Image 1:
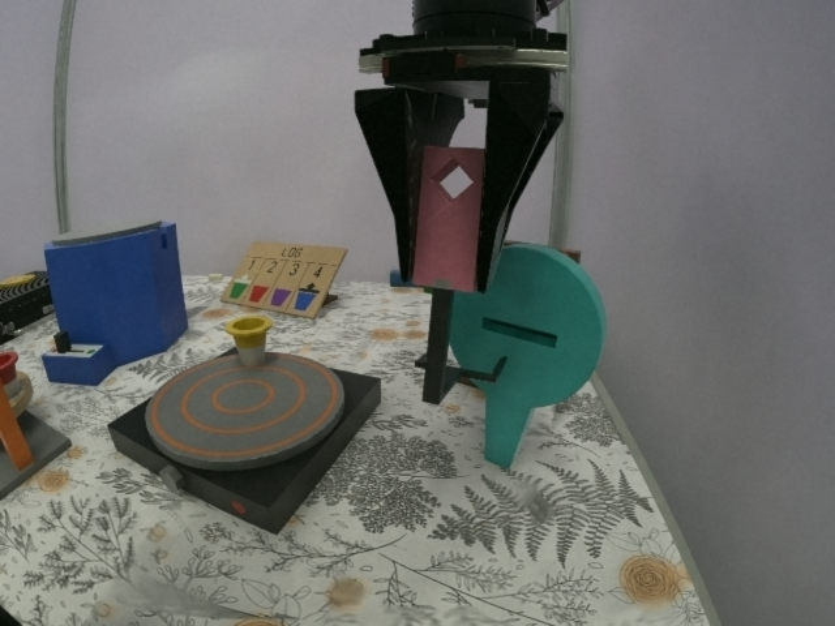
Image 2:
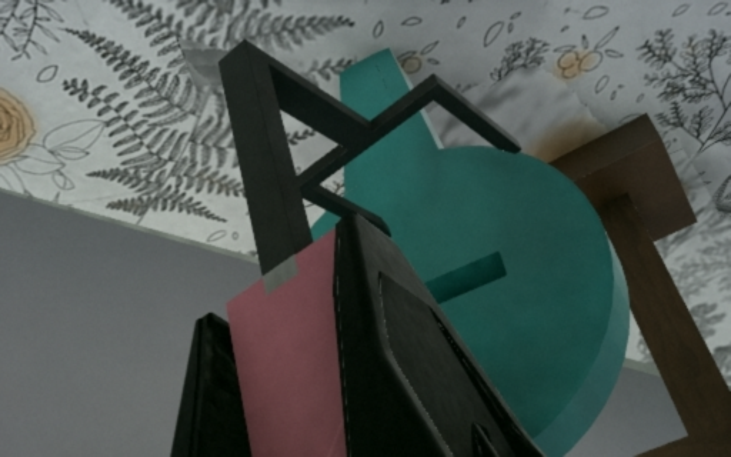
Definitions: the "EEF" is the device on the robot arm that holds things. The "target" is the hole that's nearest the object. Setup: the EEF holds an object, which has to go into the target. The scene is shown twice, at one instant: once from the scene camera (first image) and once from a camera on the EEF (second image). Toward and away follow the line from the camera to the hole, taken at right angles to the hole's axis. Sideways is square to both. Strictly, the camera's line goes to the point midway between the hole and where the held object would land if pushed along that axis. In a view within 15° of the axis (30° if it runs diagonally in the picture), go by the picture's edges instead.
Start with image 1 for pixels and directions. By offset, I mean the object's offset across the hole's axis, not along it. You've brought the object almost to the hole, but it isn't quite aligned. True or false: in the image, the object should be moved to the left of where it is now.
False
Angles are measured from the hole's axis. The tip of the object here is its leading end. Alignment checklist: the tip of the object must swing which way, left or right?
right
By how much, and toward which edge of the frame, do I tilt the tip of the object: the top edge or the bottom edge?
7° toward the top edge
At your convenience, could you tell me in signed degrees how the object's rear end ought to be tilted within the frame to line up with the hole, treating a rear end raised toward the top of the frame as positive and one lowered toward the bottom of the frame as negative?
-7°
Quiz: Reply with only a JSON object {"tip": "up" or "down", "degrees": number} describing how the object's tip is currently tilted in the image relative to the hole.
{"tip": "down", "degrees": 7}
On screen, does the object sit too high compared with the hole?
No
